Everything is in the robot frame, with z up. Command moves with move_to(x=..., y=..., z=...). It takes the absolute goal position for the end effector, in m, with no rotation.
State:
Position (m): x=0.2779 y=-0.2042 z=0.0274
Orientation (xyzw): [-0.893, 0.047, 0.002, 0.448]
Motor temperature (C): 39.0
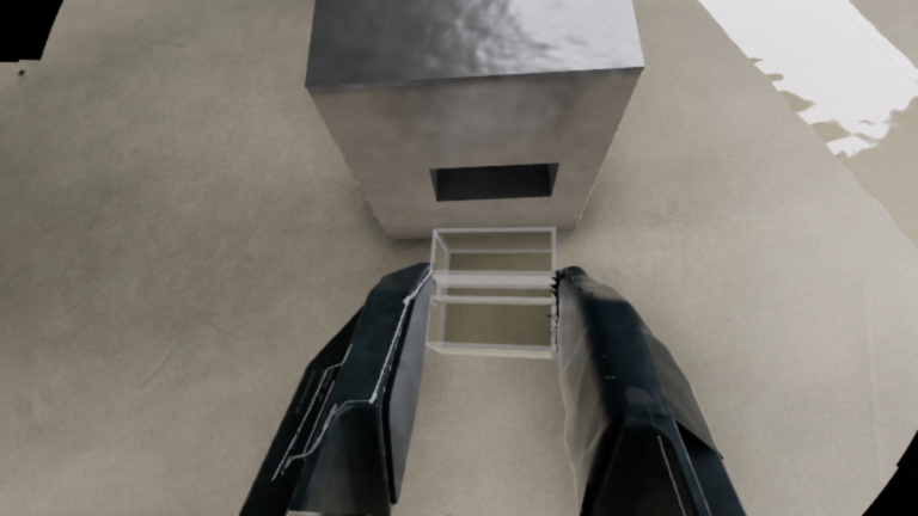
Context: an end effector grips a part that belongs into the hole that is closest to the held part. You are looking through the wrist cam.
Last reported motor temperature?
39.0 C
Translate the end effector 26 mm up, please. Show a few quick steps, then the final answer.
Now at x=0.2779 y=-0.2042 z=0.0274
Move by x=0.0000 y=0.0000 z=0.0260
x: 0.2779 + 0.0000 = 0.2779
y: -0.2042 + 0.0000 = -0.2042
z: 0.0274 + 0.0260 = 0.0534
Answer: move_to(x=0.2779, y=-0.2042, z=0.0534)
